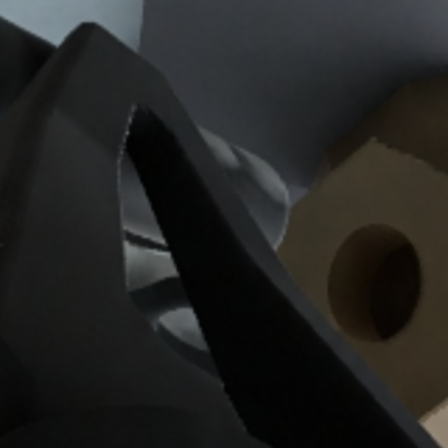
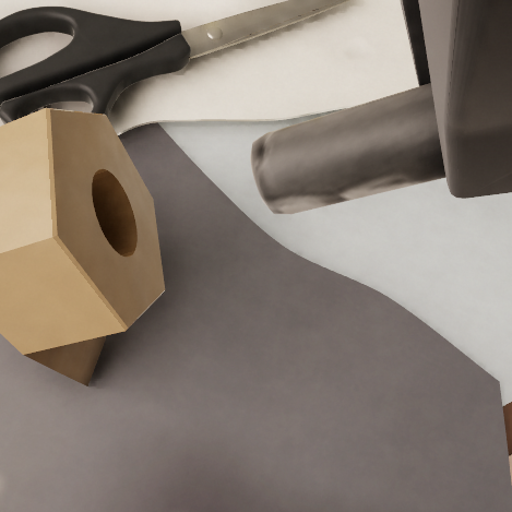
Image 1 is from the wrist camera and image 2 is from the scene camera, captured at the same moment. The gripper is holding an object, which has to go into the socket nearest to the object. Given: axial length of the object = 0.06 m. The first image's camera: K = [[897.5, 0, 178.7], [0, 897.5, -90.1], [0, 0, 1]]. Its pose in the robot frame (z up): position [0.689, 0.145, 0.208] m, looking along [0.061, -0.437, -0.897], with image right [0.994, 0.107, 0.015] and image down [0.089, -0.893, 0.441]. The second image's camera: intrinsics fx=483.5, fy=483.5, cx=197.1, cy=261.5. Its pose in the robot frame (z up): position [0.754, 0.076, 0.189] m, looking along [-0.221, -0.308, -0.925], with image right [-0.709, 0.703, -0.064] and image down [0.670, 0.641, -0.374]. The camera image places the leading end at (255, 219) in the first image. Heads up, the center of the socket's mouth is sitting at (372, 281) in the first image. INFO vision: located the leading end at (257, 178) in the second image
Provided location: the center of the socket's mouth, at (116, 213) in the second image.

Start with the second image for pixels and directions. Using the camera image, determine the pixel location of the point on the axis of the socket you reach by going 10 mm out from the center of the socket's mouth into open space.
(158, 199)

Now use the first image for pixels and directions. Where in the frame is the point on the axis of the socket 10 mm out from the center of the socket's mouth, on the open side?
(338, 267)

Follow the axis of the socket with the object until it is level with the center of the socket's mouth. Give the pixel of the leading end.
(367, 265)

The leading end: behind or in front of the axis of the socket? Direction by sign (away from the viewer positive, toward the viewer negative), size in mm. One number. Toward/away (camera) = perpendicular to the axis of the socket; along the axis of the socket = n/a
1.8

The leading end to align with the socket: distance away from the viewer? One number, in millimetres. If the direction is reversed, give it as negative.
-1.8

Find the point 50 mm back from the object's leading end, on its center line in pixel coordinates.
(7, 110)

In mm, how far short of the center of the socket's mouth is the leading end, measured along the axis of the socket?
30.3 mm

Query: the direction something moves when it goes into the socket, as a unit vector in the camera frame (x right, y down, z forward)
[0.69, 0.45, 0.57]

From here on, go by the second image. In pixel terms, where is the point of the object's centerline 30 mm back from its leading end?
(419, 133)

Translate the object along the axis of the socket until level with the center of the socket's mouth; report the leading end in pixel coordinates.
(123, 219)

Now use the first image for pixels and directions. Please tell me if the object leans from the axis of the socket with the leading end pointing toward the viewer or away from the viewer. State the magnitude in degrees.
away, 3.5 degrees

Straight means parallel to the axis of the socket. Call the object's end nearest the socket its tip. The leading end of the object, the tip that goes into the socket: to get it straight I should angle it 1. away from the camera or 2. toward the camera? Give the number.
2
